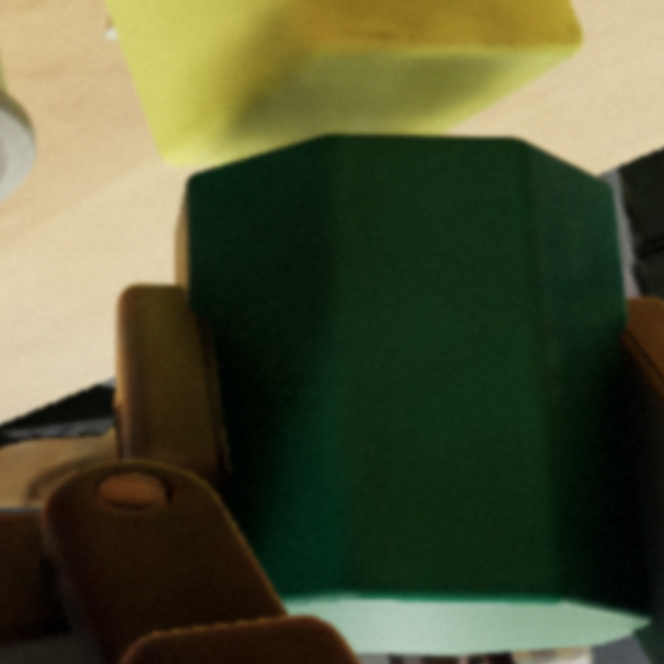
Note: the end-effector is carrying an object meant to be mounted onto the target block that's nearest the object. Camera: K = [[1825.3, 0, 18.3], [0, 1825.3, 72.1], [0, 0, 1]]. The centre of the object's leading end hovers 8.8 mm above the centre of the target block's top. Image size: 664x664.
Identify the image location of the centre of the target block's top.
[363, 117]
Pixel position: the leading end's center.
[384, 206]
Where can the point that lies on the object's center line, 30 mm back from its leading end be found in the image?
[403, 539]
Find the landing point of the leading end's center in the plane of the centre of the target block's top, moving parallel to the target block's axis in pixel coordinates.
[366, 115]
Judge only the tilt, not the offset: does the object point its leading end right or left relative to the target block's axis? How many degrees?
Right, 7°
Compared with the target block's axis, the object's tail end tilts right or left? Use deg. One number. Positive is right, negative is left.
-7
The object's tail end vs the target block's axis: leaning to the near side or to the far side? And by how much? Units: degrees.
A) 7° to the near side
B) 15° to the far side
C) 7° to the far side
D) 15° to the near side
A
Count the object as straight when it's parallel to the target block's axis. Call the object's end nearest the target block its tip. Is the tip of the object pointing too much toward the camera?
No
